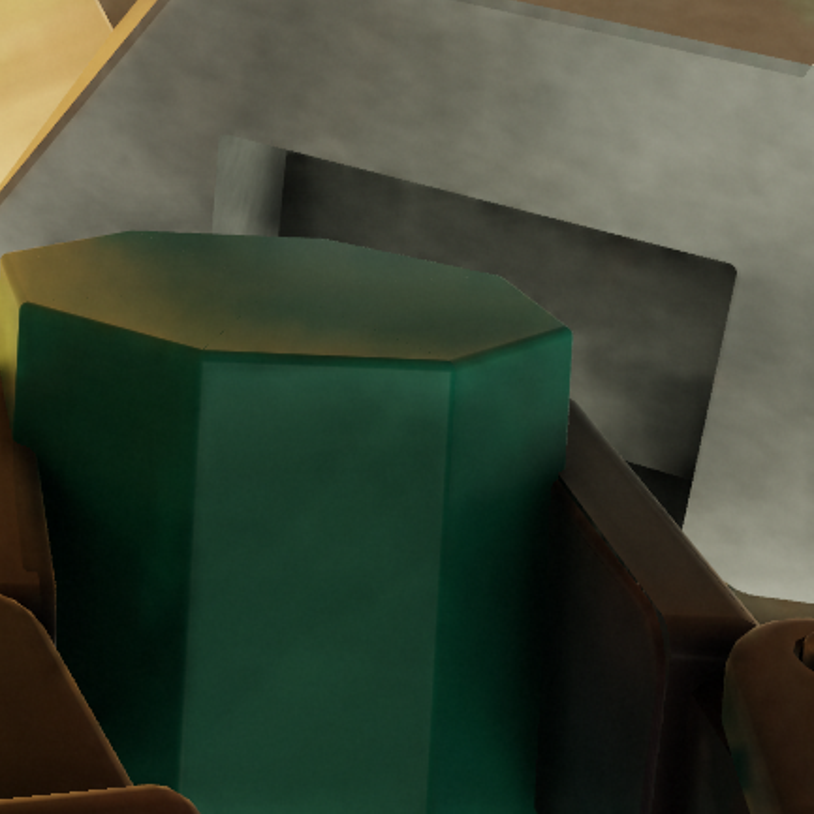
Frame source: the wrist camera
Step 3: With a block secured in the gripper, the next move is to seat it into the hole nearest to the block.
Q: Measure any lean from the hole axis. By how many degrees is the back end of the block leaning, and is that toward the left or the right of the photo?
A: 24°, toward the left.

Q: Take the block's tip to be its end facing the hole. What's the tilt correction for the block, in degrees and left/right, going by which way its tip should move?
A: 24° left

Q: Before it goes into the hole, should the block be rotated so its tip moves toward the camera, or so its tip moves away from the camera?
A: It should be rotated so its tip moves toward the camera.

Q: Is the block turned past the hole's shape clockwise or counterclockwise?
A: counterclockwise
